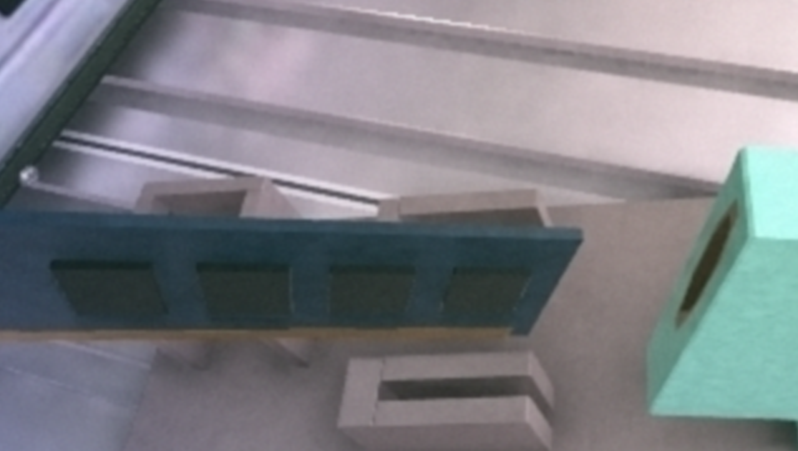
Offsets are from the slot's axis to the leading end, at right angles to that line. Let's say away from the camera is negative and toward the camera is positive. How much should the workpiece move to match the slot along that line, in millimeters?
-6.6 mm
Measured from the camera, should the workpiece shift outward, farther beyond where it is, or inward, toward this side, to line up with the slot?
Outward
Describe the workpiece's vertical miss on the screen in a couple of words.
Too far down
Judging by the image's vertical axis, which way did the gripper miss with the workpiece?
Down
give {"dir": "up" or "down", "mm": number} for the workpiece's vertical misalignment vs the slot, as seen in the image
{"dir": "down", "mm": 2.9}
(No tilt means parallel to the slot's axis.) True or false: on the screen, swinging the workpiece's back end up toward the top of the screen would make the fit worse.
False
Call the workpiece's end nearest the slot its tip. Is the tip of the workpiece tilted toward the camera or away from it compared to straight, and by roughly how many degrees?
Away from the camera, 10.8°
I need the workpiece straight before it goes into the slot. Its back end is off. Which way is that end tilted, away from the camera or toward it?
Toward the camera.
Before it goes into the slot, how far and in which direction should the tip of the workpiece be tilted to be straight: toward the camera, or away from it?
10.8° toward the camera
